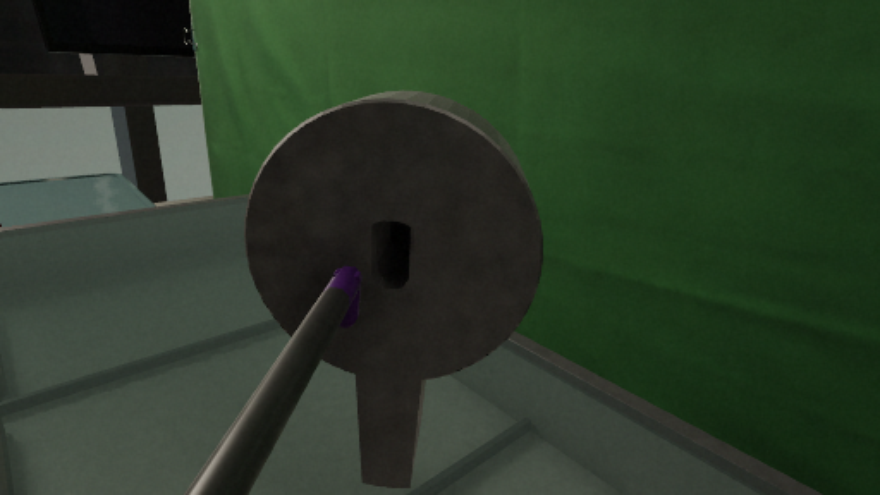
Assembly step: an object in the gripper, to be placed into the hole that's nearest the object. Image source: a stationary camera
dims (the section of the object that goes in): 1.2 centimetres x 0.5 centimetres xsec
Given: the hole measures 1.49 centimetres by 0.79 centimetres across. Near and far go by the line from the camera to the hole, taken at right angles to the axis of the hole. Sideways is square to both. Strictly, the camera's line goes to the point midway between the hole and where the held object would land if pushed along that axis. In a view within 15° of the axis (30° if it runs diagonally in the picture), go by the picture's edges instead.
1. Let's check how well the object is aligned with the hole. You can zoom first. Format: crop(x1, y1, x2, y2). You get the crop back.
crop(150, 80, 480, 410)
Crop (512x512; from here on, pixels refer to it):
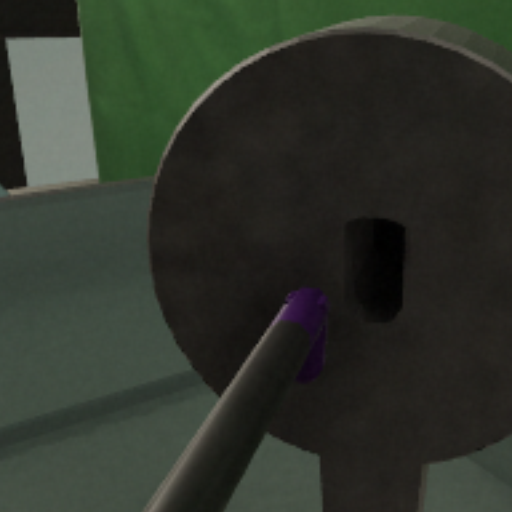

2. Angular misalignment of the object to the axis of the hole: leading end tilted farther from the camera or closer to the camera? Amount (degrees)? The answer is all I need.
0 deg

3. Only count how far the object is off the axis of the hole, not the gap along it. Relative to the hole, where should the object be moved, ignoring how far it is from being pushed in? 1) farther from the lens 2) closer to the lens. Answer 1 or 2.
2

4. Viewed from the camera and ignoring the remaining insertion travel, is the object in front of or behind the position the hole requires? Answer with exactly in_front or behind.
behind
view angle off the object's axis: 30 deg
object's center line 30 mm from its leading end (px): [229, 468]

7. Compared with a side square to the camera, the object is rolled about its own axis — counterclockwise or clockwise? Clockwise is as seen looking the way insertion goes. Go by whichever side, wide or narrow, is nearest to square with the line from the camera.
counterclockwise
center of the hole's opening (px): [374, 271]
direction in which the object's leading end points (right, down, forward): [0.08, -0.35, 0.93]
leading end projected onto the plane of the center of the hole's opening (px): [321, 308]
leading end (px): [310, 328]
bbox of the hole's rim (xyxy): [344, 217, 404, 323]
